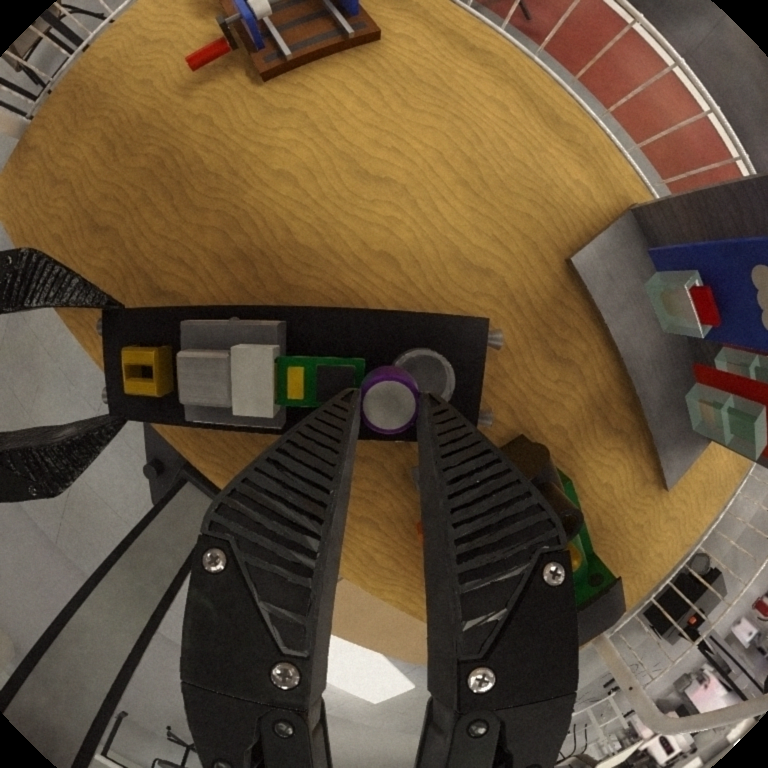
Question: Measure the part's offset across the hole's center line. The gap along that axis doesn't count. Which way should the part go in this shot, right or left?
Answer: It should go right.

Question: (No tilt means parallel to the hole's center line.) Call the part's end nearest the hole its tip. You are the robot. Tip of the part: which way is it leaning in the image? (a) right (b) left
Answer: a

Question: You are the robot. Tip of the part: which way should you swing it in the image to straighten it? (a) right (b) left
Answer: b

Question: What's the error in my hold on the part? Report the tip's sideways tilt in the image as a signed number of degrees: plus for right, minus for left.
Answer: 3°

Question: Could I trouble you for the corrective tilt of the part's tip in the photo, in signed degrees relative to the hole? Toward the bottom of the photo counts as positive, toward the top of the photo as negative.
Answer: +6°

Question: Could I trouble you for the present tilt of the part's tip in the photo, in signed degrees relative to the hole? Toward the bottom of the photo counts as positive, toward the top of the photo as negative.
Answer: -6°
